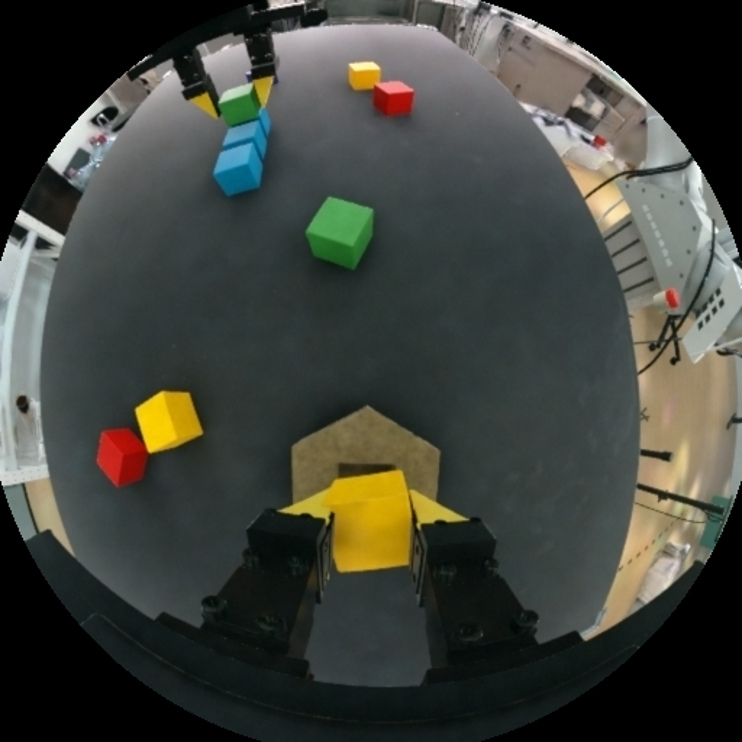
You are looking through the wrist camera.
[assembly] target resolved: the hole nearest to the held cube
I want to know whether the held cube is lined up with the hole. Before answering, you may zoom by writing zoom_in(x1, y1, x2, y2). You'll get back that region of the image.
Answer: zoom_in(310, 430, 460, 580)
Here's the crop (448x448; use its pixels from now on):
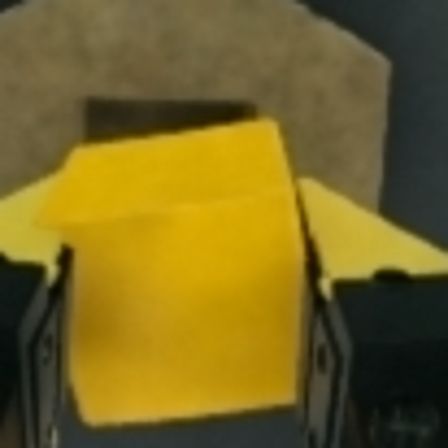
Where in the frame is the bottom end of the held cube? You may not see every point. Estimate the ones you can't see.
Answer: (190, 224)
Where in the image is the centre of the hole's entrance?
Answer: (164, 184)
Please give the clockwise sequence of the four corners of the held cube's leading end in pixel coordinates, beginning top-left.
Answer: (72, 146), (274, 115), (303, 292), (111, 318)
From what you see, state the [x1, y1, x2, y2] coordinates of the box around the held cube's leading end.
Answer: [72, 115, 303, 318]
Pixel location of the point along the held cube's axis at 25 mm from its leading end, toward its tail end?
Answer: (183, 302)
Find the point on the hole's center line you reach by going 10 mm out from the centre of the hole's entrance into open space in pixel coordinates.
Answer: (164, 206)
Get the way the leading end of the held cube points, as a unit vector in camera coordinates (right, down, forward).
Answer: [0.04, 0.10, 0.99]
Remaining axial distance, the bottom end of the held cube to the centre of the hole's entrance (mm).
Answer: 18.7 mm
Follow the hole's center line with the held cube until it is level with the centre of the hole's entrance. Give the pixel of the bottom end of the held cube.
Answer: (186, 181)
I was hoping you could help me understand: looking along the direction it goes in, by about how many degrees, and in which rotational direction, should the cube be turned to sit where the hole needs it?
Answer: 12° clockwise
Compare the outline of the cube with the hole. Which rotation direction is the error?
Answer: Counterclockwise
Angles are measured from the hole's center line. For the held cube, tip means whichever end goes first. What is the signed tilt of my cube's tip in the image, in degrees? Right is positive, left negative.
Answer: 4°
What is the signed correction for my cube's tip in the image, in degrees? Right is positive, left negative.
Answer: -4°
